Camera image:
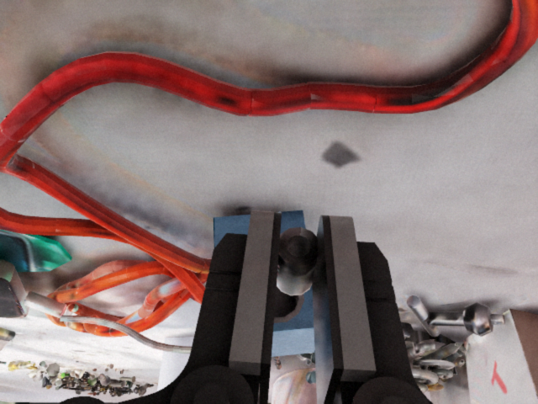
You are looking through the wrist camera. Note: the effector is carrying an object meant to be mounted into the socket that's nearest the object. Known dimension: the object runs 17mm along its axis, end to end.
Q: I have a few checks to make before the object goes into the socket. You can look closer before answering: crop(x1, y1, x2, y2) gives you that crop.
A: crop(190, 210, 370, 390)
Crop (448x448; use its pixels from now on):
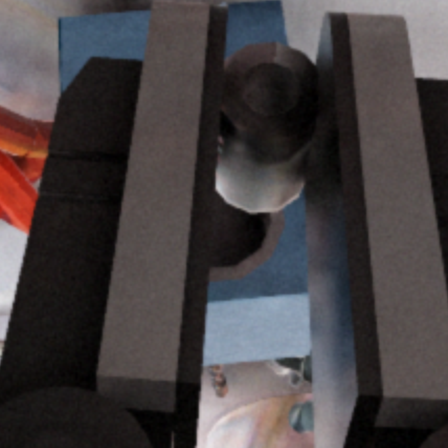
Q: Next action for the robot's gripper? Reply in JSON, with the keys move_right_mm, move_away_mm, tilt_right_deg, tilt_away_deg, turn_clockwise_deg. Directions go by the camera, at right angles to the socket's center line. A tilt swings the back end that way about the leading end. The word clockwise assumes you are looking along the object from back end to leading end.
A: {"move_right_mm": -4.5, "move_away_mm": 4.9, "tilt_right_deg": -2, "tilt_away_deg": -4, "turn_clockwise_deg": 0}
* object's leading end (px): (257, 173)
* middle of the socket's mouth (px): (215, 213)
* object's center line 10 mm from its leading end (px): (264, 126)
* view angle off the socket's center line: 21°
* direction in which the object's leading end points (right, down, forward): [-0.02, 0.60, 0.80]
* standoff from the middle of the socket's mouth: 25.5 mm
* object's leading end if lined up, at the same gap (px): (217, 127)
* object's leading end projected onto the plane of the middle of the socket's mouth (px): (249, 253)
